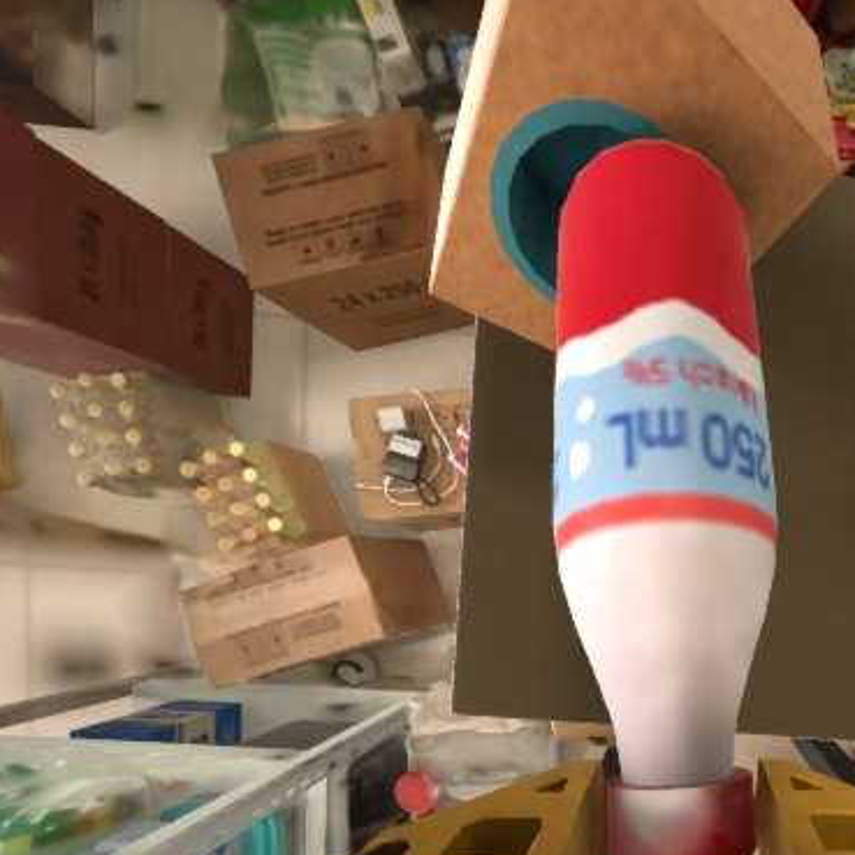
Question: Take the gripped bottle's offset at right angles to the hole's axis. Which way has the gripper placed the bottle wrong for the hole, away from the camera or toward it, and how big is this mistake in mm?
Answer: Toward the camera, 6.2 mm.

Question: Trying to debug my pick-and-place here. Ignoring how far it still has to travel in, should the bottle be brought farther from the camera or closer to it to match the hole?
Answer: Farther

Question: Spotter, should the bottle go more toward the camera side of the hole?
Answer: No

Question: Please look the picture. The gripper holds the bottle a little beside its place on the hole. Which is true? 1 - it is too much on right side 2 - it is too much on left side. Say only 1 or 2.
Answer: 1
